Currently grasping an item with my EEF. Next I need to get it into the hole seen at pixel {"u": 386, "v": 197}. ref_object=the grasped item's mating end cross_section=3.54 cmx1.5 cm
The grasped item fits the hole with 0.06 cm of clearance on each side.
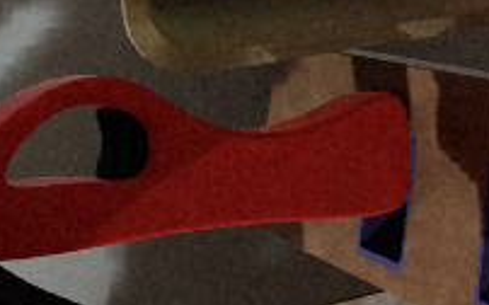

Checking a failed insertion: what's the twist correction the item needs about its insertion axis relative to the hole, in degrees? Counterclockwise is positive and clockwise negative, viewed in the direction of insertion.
-10°
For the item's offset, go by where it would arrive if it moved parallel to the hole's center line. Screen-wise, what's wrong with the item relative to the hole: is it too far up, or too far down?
It's too far up on the screen.
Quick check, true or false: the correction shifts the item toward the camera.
False
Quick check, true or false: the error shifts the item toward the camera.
True
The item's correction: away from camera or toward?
Away from the camera.
